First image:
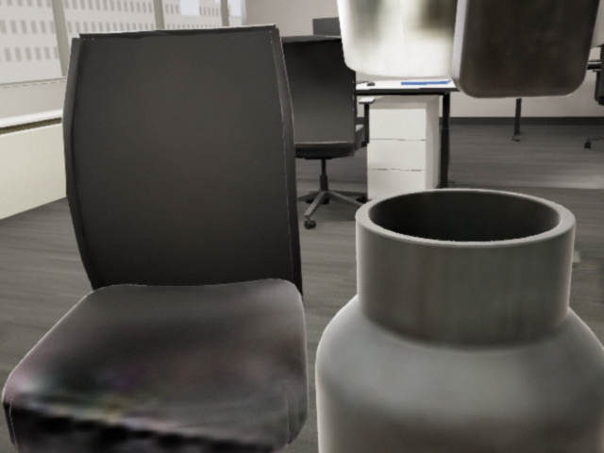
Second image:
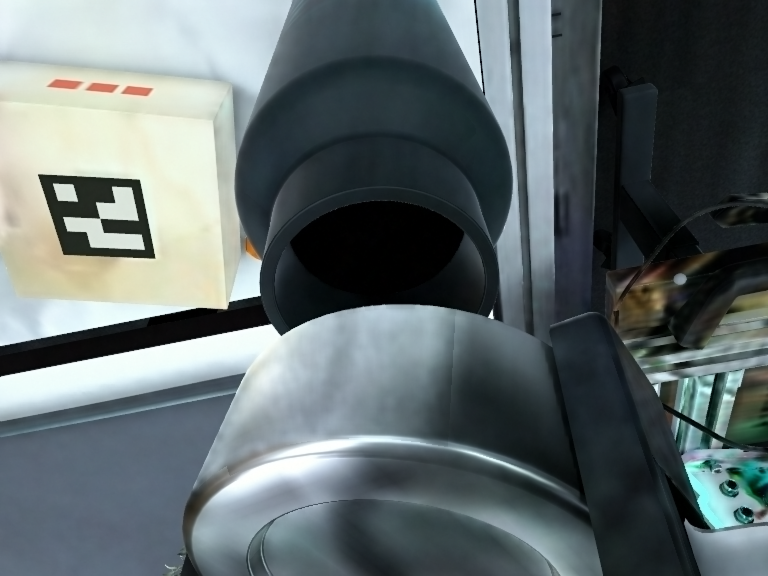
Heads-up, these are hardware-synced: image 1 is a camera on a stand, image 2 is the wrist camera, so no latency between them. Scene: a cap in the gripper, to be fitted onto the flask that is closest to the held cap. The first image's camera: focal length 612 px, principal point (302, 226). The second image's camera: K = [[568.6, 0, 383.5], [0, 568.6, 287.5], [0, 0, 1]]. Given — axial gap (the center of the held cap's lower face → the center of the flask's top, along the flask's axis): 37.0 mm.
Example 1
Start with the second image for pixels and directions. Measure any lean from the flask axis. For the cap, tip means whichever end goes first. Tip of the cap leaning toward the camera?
No
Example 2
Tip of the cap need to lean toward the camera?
Yes
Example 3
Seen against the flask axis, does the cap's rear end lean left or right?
left
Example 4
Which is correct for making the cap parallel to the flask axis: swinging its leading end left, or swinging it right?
left
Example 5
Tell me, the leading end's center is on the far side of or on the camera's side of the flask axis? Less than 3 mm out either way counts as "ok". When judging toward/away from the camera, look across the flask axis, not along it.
ok
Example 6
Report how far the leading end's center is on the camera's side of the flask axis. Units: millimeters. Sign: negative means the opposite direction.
-1
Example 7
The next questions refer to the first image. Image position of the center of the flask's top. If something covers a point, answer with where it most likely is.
(461, 212)
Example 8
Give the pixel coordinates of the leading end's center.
(473, 45)
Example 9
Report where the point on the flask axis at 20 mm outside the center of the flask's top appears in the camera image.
(463, 125)
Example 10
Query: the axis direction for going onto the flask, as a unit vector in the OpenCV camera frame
[0.04, 0.96, 0.28]
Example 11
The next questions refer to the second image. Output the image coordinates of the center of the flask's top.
(380, 293)
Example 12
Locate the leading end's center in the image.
(417, 446)
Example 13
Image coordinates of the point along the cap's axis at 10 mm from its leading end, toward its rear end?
(411, 504)
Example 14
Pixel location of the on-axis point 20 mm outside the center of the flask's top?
(385, 365)
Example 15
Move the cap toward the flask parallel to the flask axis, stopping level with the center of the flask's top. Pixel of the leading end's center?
(401, 293)
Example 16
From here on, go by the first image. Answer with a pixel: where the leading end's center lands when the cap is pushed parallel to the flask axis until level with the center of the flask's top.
(467, 207)
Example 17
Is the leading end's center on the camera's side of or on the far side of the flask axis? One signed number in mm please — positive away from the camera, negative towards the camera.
+4
